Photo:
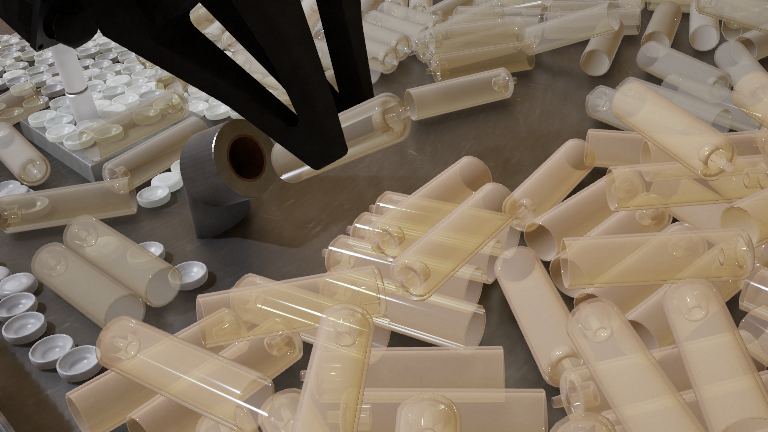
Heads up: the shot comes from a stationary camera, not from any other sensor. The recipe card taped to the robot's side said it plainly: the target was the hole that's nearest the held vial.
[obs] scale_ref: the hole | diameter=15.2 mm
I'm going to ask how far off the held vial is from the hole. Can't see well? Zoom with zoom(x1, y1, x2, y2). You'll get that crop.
zoom(170, 60, 440, 330)
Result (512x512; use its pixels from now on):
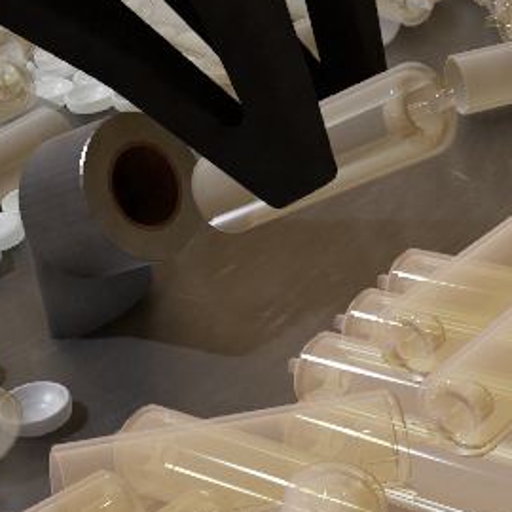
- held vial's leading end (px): (224, 192)
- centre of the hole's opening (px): (145, 185)
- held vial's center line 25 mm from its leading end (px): (320, 151)
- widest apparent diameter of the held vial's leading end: 85 px
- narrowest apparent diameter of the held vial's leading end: 63 px
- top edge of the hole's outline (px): (132, 146)
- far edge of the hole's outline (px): (176, 176)
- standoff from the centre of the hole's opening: 0.0258 m
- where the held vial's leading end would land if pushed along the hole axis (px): (132, 220)
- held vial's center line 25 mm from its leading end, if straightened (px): (326, 161)

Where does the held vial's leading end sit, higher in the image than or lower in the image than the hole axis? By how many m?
0.0053 m lower

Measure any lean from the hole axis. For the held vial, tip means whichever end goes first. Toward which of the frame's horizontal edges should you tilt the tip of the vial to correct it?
Toward the top edge

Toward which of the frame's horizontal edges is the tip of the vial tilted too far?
Toward the bottom edge

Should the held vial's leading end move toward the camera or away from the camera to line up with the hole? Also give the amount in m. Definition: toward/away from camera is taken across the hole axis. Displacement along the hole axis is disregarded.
0.0054 m away
